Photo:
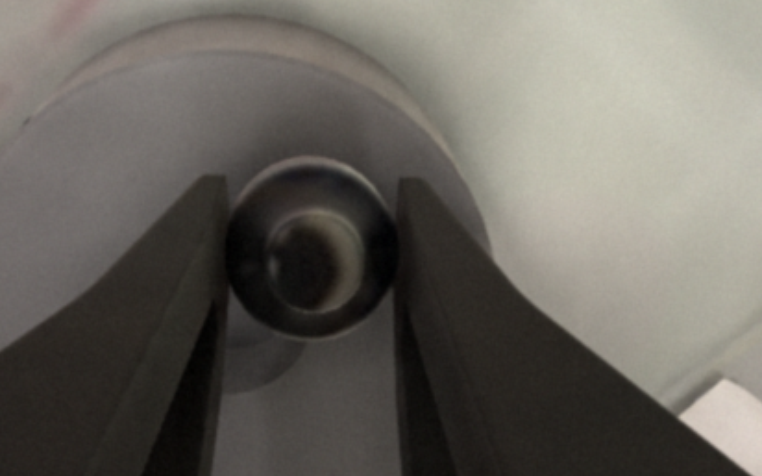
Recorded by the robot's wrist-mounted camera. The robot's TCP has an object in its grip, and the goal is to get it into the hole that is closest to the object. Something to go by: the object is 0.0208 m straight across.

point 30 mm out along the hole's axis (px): (210, 457)
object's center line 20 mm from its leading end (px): (312, 252)
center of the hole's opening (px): (226, 318)
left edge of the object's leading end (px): (226, 236)
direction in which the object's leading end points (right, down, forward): [-0.06, 0.07, 1.00]
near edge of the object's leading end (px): (312, 156)

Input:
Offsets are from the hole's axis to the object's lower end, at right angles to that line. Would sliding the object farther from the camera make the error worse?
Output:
No

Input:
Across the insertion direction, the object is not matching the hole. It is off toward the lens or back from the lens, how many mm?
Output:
Toward the lens, 13.6 mm.
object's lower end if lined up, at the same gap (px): (224, 334)

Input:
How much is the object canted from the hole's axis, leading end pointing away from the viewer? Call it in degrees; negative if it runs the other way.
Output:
19
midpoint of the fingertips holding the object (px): (312, 216)
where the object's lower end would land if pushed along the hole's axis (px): (308, 226)
